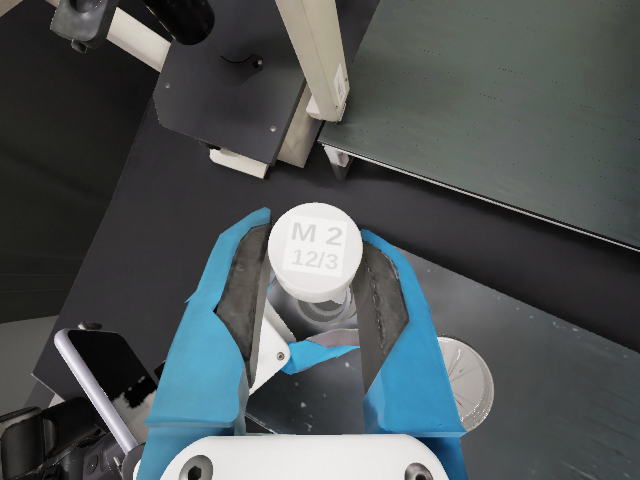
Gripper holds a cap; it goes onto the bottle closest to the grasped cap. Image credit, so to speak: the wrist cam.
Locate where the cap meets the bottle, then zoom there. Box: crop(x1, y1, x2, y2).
crop(230, 190, 430, 390)
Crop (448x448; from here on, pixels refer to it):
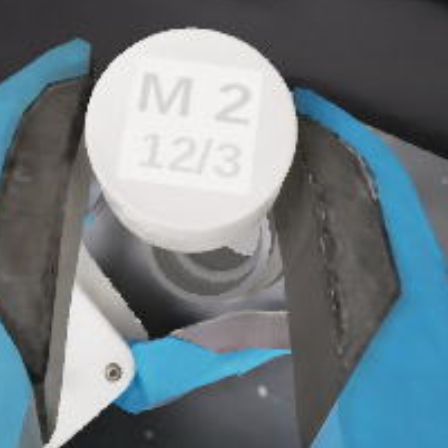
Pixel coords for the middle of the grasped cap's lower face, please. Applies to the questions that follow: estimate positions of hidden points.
(191, 158)
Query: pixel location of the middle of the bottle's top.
(205, 237)
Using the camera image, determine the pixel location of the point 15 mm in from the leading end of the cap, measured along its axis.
(191, 140)
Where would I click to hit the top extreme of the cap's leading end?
(191, 72)
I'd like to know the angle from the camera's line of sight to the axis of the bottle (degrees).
11
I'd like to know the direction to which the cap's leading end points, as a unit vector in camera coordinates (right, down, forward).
[-0.02, 0.31, 0.95]
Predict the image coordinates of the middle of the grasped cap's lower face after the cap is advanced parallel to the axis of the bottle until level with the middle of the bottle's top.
(213, 161)
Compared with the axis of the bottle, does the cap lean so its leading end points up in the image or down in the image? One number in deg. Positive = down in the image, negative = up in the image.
13
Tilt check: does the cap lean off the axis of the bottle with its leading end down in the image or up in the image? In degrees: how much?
13° down
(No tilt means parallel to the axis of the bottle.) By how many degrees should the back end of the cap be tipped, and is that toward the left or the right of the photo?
10°, toward the left.
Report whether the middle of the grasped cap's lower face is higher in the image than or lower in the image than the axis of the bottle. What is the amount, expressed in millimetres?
20.7 mm higher
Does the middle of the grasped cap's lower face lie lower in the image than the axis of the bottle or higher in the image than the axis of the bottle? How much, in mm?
20.7 mm higher
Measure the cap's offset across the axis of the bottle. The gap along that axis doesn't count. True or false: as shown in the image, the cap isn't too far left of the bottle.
True
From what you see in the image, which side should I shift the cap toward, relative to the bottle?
The left
